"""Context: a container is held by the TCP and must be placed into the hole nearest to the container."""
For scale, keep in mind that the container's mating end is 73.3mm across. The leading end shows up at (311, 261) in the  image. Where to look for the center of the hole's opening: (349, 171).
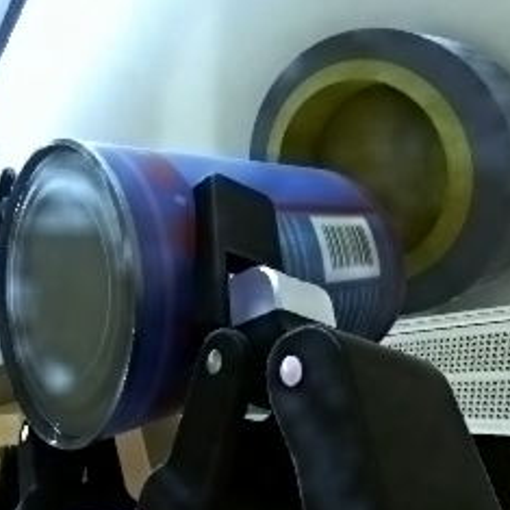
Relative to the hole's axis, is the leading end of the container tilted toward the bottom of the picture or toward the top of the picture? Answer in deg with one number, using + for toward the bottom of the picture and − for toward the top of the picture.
6
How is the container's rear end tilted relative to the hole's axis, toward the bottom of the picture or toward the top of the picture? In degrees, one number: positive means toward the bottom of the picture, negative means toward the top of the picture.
-6
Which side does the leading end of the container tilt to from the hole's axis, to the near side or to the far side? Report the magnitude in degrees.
Far side, 5°
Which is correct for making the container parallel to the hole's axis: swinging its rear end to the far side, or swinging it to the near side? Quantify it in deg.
Far side, 5°
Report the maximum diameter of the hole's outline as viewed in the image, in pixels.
187 px
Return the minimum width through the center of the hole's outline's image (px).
168 px
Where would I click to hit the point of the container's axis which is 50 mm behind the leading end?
(223, 268)
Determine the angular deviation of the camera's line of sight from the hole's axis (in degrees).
34°
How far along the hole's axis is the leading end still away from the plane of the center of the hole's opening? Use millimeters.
28 mm
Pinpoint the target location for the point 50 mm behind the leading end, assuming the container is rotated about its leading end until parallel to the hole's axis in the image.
(216, 284)
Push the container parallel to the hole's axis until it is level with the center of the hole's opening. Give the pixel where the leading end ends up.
(354, 251)
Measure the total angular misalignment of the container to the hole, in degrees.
8°
